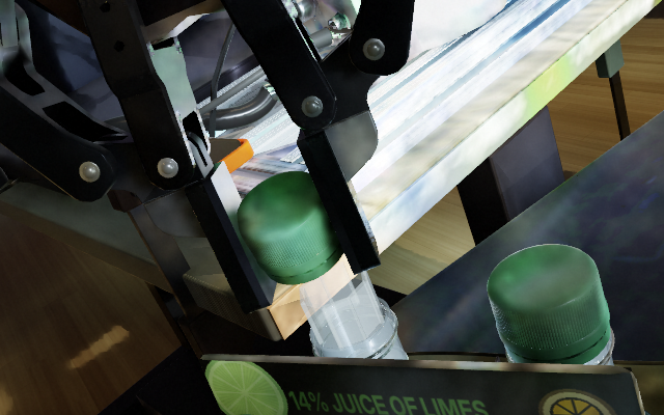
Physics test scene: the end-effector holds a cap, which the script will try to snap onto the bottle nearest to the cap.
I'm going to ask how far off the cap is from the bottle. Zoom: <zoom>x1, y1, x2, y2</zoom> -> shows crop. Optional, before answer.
<zoom>230, 160, 440, 370</zoom>
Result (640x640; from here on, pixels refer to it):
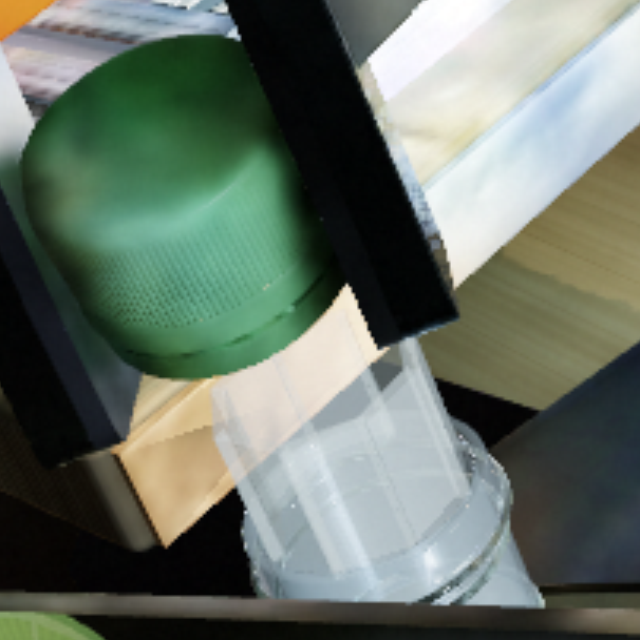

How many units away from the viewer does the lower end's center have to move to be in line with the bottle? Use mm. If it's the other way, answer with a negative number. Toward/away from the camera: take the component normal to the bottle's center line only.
-6

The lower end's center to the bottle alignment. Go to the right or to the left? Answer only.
right

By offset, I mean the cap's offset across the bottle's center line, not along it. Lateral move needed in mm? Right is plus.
3 mm

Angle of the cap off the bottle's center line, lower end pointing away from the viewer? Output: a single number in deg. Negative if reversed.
13

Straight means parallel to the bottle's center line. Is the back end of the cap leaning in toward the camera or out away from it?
toward
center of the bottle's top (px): (312, 378)
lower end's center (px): (228, 272)
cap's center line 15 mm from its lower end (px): (162, 159)
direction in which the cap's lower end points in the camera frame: [0.35, 0.68, 0.64]
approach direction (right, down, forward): [0.34, 0.82, 0.45]
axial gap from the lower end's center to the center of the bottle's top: 10 mm
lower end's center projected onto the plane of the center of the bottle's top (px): (268, 361)
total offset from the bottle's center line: 6 mm
